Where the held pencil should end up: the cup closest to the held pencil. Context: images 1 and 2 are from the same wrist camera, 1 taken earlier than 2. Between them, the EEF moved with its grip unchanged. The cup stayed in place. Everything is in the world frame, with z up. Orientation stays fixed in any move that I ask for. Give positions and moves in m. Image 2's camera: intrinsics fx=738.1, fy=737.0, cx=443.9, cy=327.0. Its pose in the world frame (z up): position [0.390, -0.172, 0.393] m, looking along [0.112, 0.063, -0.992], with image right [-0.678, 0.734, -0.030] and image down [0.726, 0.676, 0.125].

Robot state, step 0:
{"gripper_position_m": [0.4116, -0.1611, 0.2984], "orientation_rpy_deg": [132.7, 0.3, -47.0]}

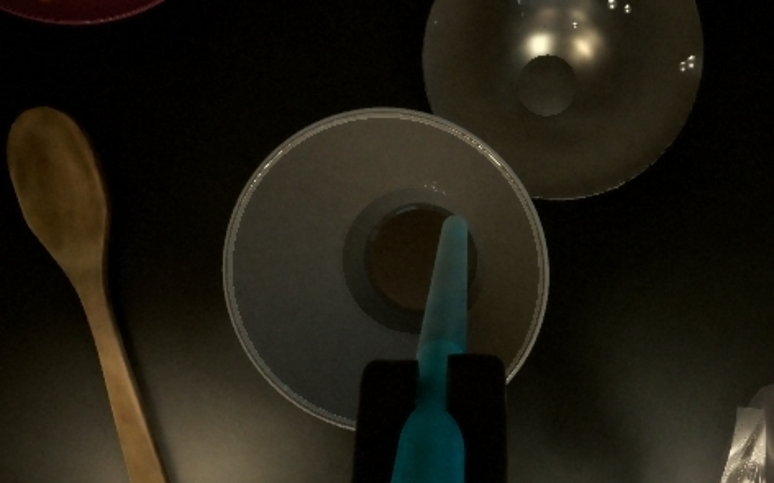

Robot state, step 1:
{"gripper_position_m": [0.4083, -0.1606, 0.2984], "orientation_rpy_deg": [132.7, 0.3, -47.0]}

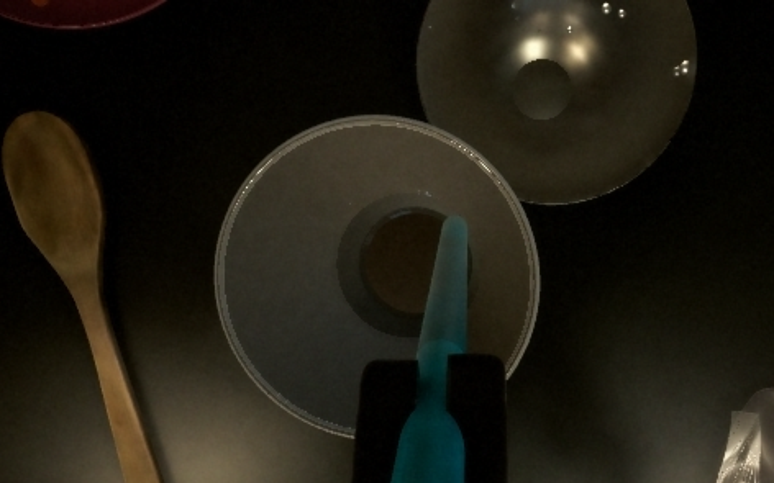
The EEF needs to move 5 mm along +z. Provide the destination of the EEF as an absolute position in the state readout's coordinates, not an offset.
[0.4083, -0.1606, 0.3034]
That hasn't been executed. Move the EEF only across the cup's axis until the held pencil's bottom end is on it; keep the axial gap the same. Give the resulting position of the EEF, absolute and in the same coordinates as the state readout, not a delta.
[0.4366, -0.1668, 0.2984]
